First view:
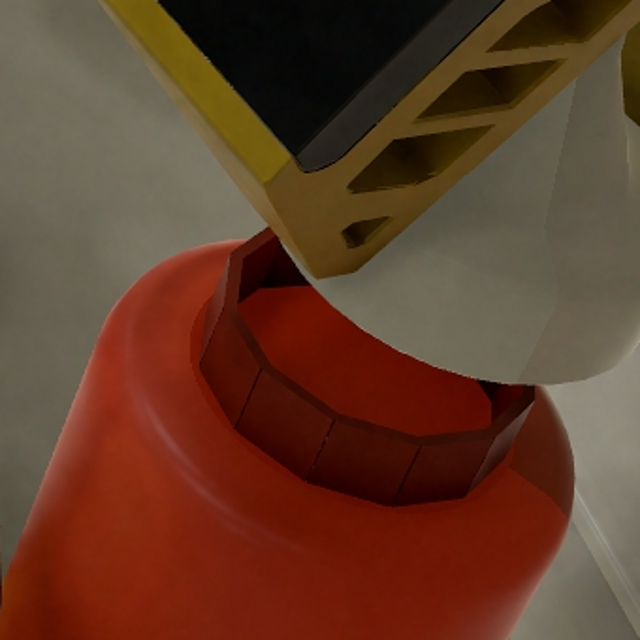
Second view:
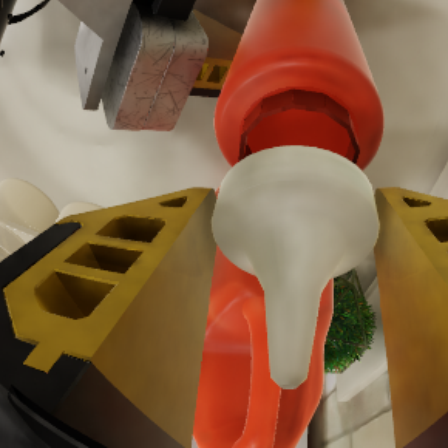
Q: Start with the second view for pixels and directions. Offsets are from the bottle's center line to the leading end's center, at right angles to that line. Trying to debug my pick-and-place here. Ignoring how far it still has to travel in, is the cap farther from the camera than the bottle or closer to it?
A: Farther
